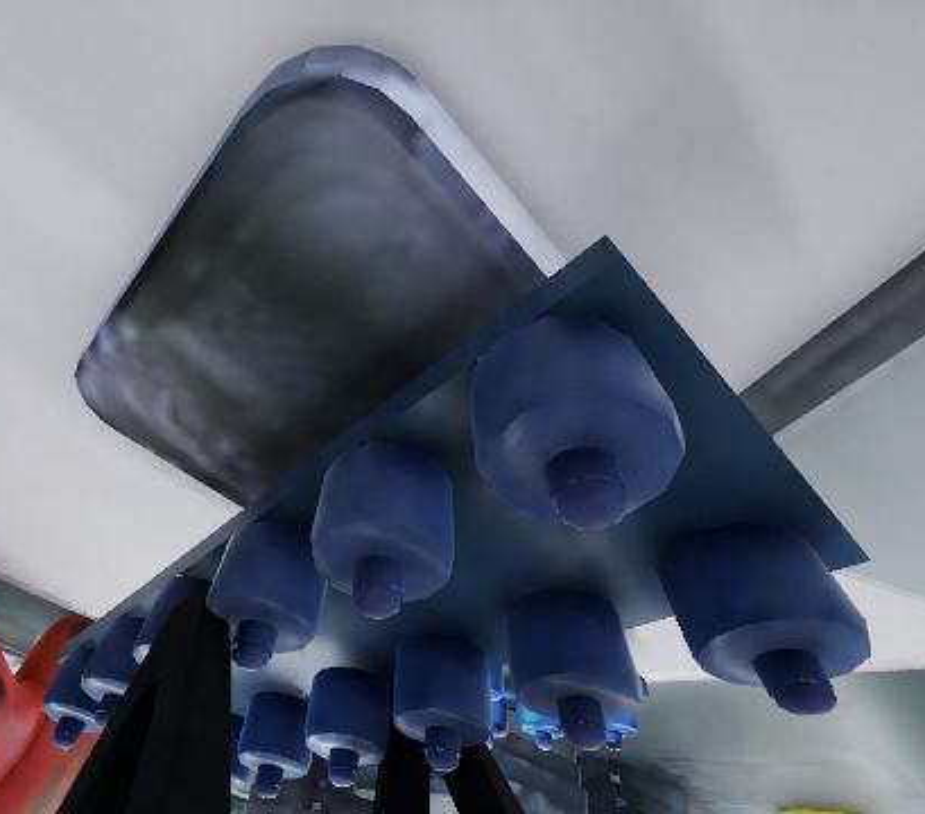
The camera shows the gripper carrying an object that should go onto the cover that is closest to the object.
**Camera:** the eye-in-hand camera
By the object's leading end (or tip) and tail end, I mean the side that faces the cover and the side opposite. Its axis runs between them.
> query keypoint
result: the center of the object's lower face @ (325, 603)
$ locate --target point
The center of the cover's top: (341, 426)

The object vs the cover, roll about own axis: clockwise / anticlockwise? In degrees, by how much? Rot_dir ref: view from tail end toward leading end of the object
anticlockwise, 2.1°

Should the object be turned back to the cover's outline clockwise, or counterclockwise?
clockwise

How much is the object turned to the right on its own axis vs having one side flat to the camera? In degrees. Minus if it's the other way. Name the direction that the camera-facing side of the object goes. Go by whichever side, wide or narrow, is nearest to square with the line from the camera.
35.0

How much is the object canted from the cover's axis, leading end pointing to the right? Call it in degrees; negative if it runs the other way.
-0.9

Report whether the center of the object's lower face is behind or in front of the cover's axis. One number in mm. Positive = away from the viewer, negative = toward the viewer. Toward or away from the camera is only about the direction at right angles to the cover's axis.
18.1

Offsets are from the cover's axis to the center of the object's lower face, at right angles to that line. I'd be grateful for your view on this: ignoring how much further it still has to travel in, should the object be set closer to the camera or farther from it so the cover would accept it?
closer

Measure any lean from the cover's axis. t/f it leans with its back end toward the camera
true
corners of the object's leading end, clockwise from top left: (68, 641), (605, 234), (842, 526), (235, 721)
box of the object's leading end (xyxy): [68, 234, 842, 721]
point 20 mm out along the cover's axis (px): (325, 491)
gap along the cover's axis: 36.8 mm
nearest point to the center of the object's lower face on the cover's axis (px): (309, 561)
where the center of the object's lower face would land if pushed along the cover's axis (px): (351, 473)
